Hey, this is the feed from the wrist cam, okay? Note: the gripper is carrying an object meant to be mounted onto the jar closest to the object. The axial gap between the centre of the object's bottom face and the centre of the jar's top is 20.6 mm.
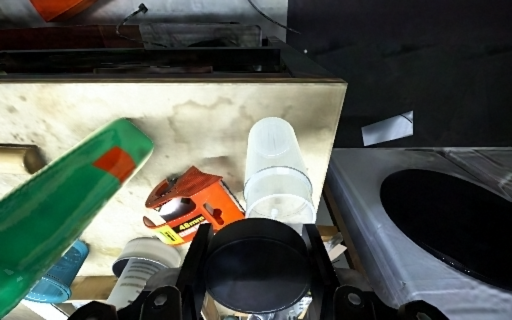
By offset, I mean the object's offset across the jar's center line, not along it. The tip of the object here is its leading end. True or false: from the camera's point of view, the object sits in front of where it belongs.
False
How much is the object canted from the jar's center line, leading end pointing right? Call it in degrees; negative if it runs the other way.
-1
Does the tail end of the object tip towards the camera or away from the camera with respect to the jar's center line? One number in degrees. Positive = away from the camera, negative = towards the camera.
-11
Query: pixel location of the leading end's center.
(257, 258)
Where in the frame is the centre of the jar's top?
(280, 219)
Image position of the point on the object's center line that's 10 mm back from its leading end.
(257, 275)
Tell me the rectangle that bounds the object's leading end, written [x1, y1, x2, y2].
[206, 217, 307, 291]
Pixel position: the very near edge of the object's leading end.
(253, 217)
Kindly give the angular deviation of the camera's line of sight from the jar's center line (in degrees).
50°
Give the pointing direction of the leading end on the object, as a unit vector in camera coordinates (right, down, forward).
[0.01, -0.38, 0.92]
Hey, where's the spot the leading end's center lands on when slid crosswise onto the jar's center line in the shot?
(284, 253)
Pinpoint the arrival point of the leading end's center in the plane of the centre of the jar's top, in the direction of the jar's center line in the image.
(257, 224)
